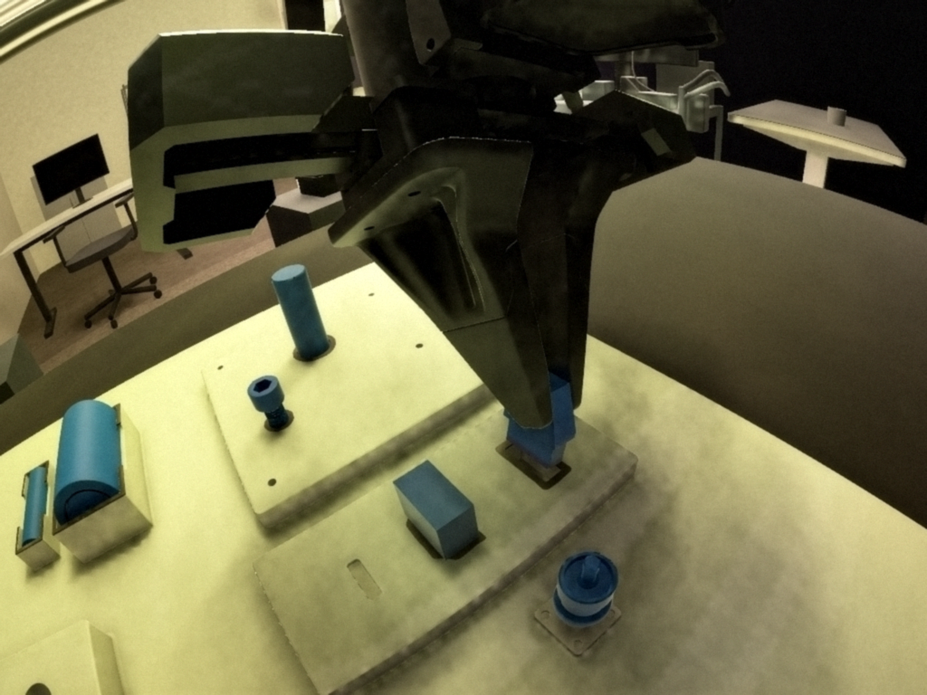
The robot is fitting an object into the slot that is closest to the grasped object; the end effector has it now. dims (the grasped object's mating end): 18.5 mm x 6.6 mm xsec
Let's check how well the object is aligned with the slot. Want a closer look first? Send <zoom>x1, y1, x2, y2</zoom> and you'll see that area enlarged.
<zoom>470, 380, 590, 500</zoom>
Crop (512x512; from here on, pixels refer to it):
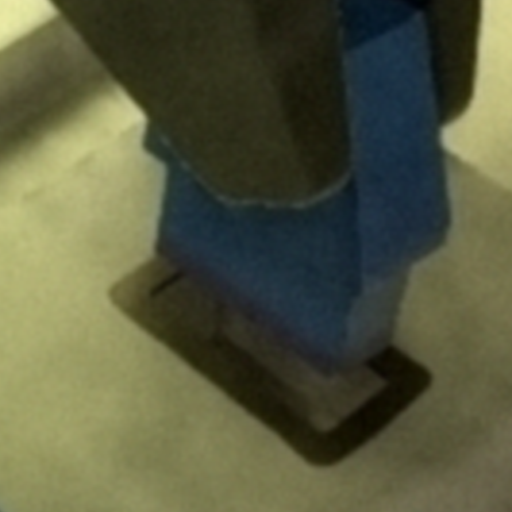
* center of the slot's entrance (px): (267, 335)
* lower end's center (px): (270, 297)
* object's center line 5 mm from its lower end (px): (281, 245)
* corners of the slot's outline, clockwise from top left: (145, 293), (216, 243), (394, 378), (323, 435)
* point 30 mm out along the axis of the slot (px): (263, 40)
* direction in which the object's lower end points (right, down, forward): [-0.07, 0.88, 0.46]
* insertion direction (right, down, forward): [0.11, 0.80, 0.58]
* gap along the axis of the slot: 0.38 cm
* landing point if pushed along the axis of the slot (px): (270, 329)
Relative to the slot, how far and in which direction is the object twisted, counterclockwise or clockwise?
It's twisted 2° counterclockwise.
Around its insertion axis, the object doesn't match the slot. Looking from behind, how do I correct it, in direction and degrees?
Clockwise by 2°
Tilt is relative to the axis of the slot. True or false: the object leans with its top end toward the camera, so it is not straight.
False
